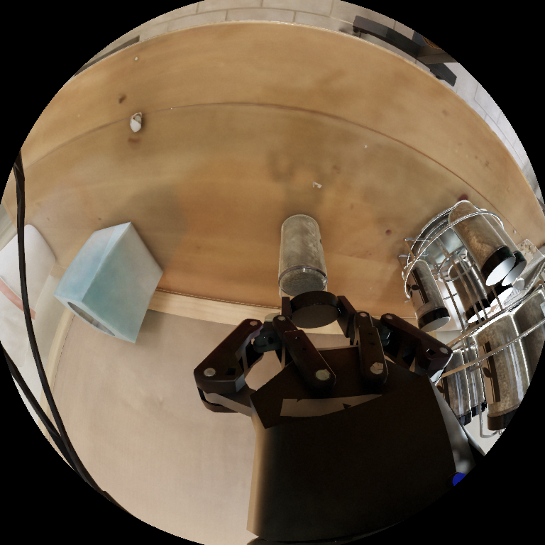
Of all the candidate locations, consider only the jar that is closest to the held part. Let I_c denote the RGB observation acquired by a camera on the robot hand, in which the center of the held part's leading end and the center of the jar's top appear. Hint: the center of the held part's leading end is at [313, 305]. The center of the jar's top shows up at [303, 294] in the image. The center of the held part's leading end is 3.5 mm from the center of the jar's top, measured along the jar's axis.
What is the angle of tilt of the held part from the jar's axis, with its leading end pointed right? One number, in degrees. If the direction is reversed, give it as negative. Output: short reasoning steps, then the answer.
Leading end at [313, 305]
10 mm back along its center line: [314, 315]
If it were straight, that would be at [313, 315]
The difference has a component of 0.8 px right
At about 1.18 px/mm, that's 0.8 / 1.18 = 0.7 mm
Its back end leans asin(0.7 / 10) = 4° that way, so its leading end points left
Answer: -4

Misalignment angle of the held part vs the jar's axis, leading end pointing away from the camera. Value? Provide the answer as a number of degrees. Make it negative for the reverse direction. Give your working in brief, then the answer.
Leading end at [313, 305]
10 mm back along its center line: [314, 315]
If it were straight, that would be at [313, 315]
The difference has a component of 0.0 px toward the camera
At about 0.54 px/mm, that's 0.0 / 0.54 = 0.0 mm
Its back end leans asin(0.0 / 10) = 0° that way
Answer: 0

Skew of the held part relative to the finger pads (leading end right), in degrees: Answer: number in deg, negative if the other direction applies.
-1

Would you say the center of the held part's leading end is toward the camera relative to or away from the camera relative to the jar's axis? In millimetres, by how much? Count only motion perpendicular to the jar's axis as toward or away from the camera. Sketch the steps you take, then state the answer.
Leading end at [313, 305], jar at [303, 294]
Gap along the axis ≈ 3.5 mm
Pushed straight on, it lands at [312, 301]
Its miss has a component of 8.0 px away from the camera
Scale that way ≈ 0.63 px/mm
Offset = 8.0 / 0.63 = 12.7 mm
Answer: Away, 12.7 mm

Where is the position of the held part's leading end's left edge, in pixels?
[287, 307]

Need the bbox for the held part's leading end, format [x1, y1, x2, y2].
[287, 290, 338, 317]

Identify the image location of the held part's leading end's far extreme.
[312, 316]

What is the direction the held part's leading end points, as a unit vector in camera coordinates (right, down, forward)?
[0.00, -0.76, 0.66]

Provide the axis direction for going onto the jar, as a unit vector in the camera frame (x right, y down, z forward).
[0.07, -0.76, 0.64]

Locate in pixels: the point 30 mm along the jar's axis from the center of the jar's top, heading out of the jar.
[303, 327]
